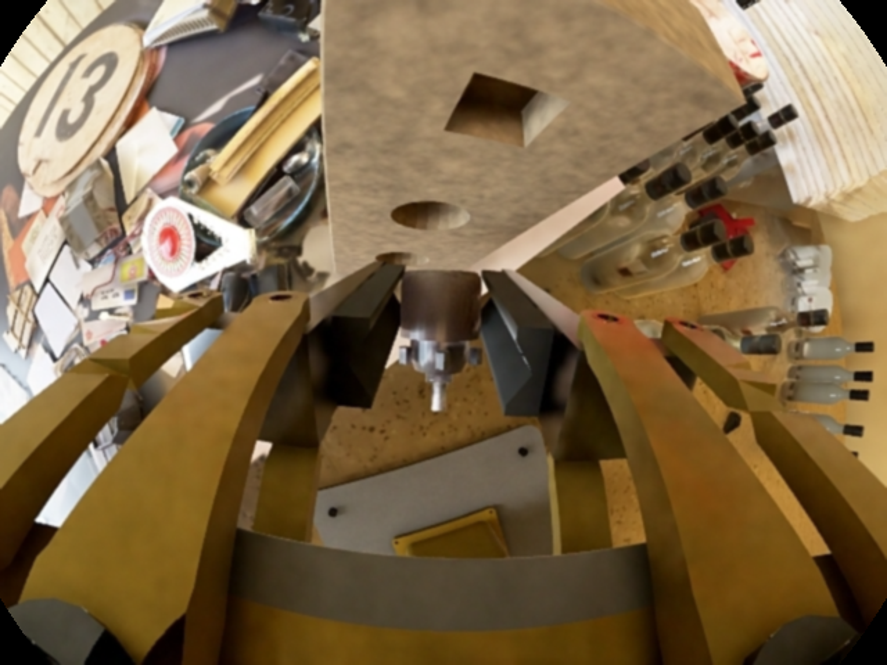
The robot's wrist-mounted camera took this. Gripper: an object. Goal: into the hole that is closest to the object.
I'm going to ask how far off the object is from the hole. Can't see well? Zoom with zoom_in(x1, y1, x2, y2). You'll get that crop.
zoom_in(320, 160, 630, 470)
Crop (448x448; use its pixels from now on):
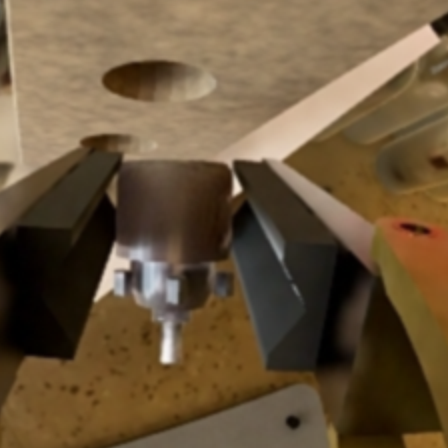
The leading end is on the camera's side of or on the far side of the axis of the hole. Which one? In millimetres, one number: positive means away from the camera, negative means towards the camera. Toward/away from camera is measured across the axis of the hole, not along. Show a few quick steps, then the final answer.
Leading end at (175, 163), hole at (158, 83)
Gap along the axis ≈ 21.4 mm
Pushed straight in, it lands at (177, 83)
Its miss has a component of 0.7 px towards the camera
Scale that way ≈ 1.41 px/mm
Offset = 0.7 / 1.41 = 0.5 mm
So: -0.5
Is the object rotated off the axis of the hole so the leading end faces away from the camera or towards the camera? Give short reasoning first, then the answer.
If it were straight, the object would be seen about 77° from end-on
It's seen about 86° from end-on
Its back end leans 86 - 77 = 9° away from the camera, so its leading end points towards the camera
So: Towards
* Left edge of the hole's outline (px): (101, 82)
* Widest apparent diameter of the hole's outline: 114 px
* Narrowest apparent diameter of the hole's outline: 41 px
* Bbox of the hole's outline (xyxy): [101, 60, 215, 102]
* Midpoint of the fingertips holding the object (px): (175, 193)
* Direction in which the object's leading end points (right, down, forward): [0.02, -0.99, -0.10]
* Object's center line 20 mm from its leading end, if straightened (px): (173, 243)
